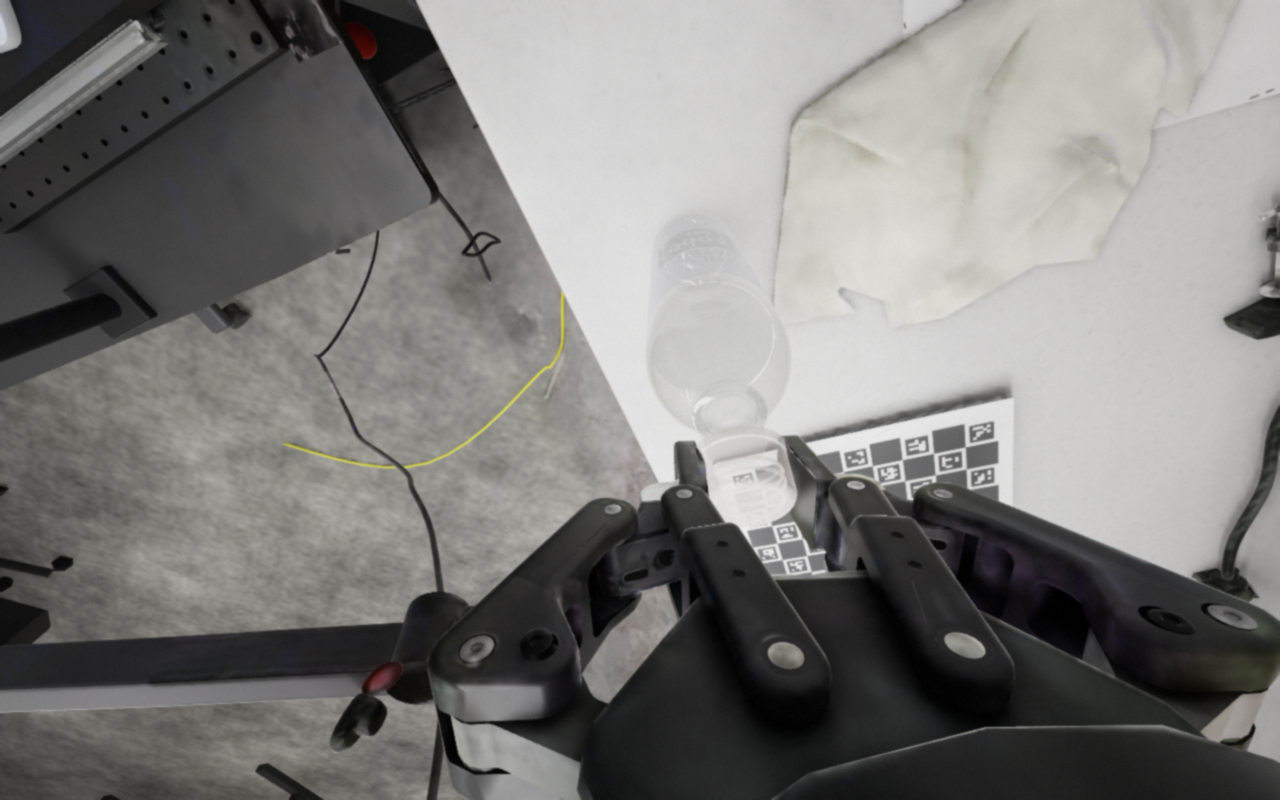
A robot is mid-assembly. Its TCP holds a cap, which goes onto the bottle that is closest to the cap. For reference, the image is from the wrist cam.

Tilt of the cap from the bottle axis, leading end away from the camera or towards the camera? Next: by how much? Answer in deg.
towards, 18.8°

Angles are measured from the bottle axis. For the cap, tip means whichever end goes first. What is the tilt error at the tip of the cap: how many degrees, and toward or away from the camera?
18.8° toward the camera

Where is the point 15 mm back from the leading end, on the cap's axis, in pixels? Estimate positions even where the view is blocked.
(746, 493)

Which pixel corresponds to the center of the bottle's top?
(730, 418)

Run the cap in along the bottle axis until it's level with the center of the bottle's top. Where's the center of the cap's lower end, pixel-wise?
(725, 396)

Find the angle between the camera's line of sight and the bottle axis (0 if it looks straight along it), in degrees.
33.2°

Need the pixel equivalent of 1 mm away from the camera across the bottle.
2.0

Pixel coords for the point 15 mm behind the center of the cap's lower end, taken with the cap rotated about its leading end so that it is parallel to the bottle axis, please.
(744, 483)

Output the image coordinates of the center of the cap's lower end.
(738, 454)

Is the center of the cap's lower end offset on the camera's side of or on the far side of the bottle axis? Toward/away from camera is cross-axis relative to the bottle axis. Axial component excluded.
camera's side

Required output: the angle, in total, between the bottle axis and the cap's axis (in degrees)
18.9°
